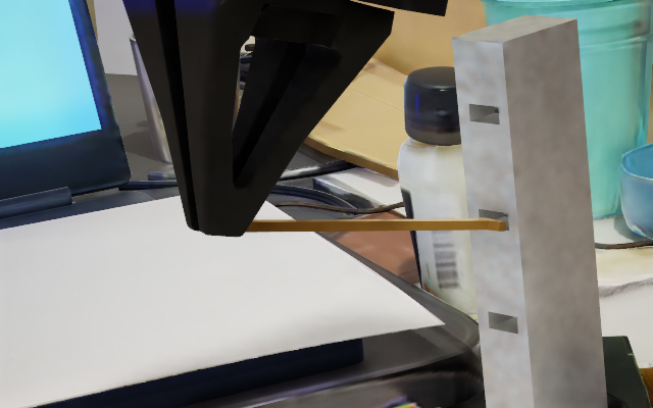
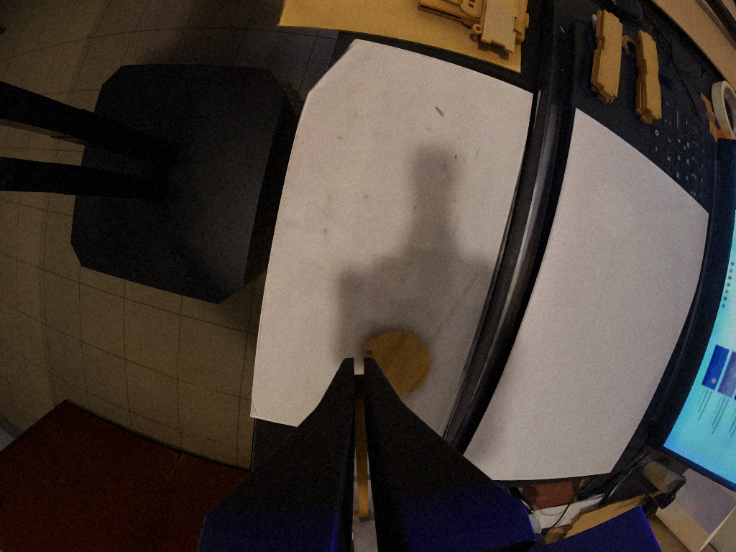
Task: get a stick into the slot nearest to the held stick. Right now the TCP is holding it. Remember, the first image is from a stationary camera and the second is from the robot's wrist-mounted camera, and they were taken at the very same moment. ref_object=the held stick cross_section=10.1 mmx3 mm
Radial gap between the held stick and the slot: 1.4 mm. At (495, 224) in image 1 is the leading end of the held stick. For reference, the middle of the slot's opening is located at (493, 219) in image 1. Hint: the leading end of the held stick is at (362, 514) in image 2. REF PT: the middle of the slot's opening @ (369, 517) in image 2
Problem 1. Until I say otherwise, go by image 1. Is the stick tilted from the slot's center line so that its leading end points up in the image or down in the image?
Down
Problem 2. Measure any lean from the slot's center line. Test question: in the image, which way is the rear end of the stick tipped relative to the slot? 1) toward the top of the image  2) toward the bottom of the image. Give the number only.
1
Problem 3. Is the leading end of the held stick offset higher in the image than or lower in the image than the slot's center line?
Lower
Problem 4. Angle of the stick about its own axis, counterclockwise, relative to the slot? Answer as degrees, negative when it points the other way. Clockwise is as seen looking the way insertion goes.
-1
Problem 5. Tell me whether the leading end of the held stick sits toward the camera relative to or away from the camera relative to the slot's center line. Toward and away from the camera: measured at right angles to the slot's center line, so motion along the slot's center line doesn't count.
Toward
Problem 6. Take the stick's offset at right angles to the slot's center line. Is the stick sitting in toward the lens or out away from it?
in
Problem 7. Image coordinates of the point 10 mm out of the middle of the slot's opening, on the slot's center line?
(473, 227)
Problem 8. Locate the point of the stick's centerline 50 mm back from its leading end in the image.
(380, 225)
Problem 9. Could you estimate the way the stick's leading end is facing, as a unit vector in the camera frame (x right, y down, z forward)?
[0.76, 0.00, 0.65]
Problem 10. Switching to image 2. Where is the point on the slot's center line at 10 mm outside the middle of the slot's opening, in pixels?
(367, 507)
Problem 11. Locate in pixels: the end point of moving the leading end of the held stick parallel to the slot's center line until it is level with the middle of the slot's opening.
(363, 517)
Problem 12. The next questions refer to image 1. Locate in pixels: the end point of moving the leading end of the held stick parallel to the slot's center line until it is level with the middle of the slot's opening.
(501, 221)
